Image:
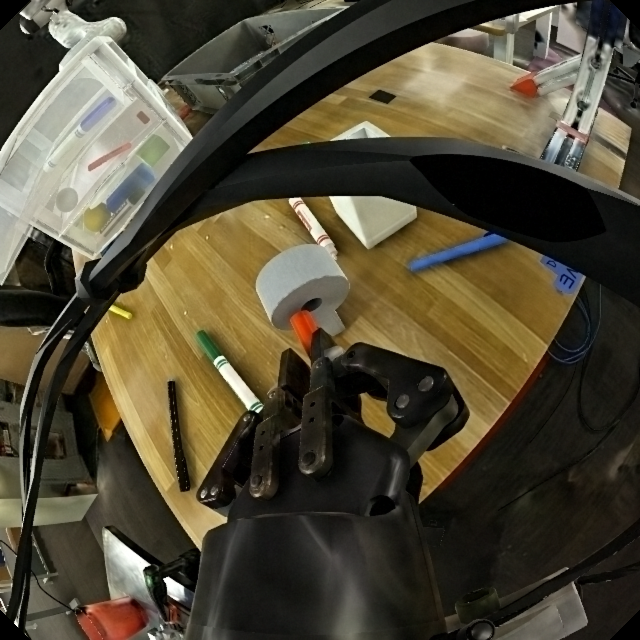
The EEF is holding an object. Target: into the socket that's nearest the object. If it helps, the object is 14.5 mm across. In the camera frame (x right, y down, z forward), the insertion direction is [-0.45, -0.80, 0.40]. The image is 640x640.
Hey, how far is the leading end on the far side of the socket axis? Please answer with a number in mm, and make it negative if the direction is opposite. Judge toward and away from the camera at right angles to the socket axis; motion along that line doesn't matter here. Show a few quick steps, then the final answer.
Leading end at (299, 316), socket at (311, 305)
Gap along the axis ≈ 5.2 mm
Pushed straight in, it lands at (296, 310)
Its miss has a component of 3.3 px toward the camera
Scale that way ≈ 0.64 px/mm
Offset = 3.3 / 0.64 = 5.2 mm
So: -5.2
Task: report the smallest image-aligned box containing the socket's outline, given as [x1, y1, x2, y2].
[301, 297, 322, 312]
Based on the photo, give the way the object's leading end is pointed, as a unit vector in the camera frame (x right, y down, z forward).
[-0.45, -0.83, 0.34]
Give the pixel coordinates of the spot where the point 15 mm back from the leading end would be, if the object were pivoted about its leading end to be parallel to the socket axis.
(308, 333)
